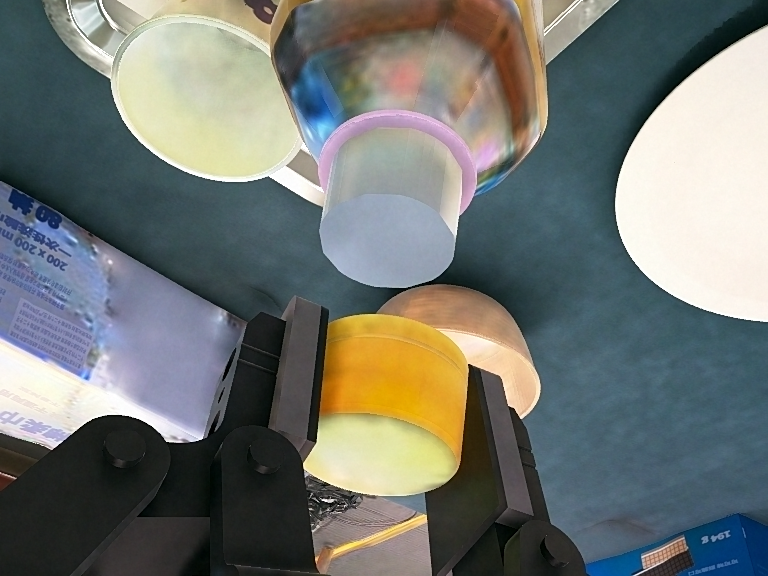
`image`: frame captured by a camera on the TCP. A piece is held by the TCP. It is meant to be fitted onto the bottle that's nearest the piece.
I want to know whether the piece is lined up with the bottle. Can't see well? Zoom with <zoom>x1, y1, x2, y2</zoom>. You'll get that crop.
<zoom>210, 130, 610, 530</zoom>
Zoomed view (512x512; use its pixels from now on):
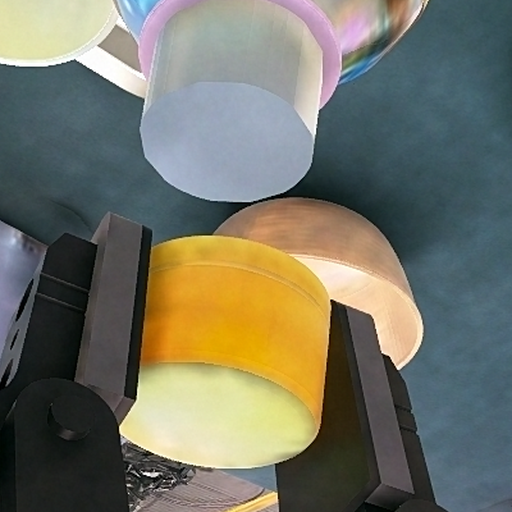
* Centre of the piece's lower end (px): (226, 299)
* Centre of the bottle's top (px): (226, 146)
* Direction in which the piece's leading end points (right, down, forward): [0.13, -0.76, 0.64]
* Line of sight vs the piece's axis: 56°
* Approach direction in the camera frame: [0.11, -0.76, 0.64]
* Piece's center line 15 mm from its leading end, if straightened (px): (215, 385)
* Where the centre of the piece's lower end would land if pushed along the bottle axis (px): (237, 210)
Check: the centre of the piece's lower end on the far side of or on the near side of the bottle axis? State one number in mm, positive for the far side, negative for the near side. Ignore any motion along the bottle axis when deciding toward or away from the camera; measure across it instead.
15
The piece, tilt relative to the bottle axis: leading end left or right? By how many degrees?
1° right
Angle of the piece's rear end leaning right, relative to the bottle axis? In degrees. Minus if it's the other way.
-1
